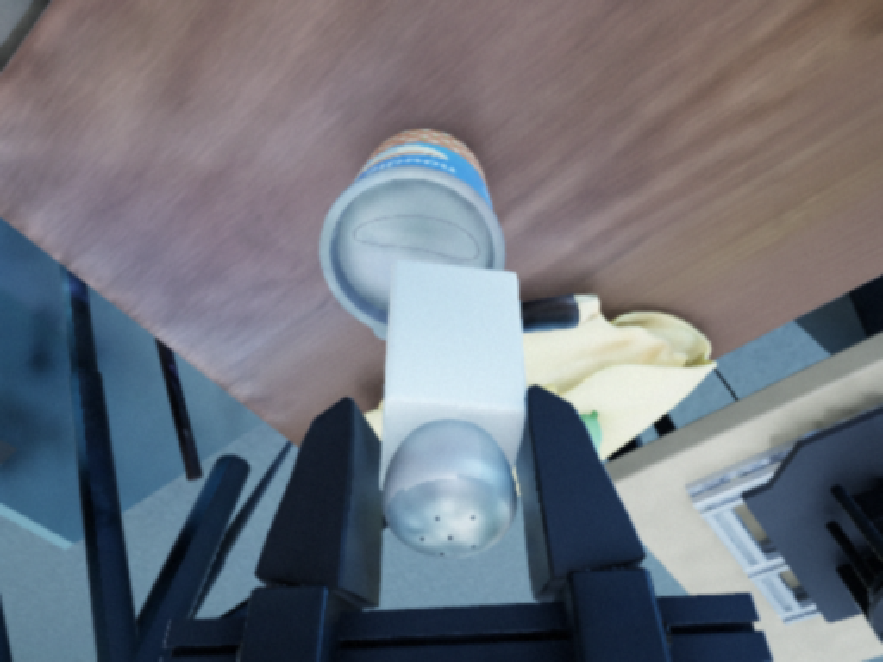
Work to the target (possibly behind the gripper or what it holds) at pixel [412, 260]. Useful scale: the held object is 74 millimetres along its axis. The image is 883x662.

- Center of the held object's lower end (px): (448, 320)
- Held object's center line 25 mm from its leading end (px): (448, 370)
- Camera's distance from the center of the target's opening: 18.8 cm
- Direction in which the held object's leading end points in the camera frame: [0.01, -0.53, 0.85]
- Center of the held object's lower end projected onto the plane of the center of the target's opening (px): (448, 264)

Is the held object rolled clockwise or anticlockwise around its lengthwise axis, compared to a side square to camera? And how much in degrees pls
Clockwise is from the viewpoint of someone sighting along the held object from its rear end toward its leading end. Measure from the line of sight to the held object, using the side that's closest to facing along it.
7° clockwise

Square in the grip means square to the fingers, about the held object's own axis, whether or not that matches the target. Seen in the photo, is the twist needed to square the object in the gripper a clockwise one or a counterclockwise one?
It's a counterclockwise twist.
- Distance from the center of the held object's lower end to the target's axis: 12.9 mm
